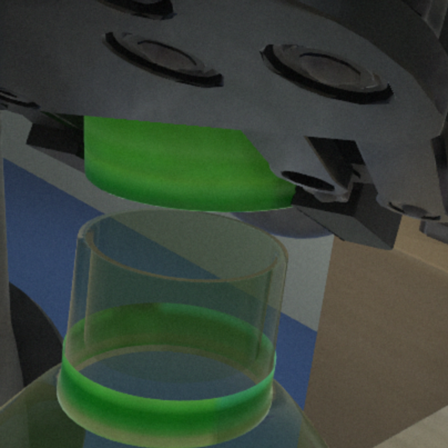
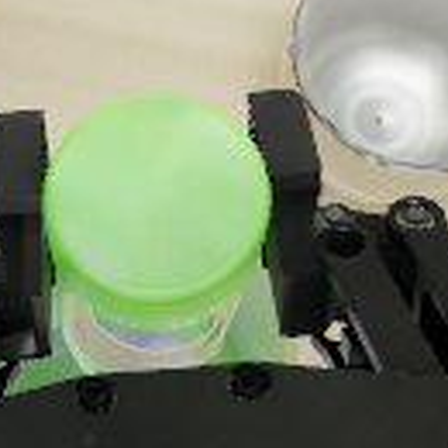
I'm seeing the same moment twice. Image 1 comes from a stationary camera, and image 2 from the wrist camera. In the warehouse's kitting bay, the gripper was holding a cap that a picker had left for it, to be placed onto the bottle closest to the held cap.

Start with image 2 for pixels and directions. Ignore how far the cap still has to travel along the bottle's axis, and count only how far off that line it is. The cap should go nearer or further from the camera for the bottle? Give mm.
Nearer, 5 mm.

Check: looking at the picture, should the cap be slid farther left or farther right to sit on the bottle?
Farther right

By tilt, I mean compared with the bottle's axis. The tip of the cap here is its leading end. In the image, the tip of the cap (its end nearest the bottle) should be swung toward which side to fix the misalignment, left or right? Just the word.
left

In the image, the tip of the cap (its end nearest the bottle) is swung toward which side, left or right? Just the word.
right

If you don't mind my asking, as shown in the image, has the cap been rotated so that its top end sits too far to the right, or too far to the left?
Its top end sits 4.3° too far to the left.

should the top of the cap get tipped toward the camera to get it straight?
no
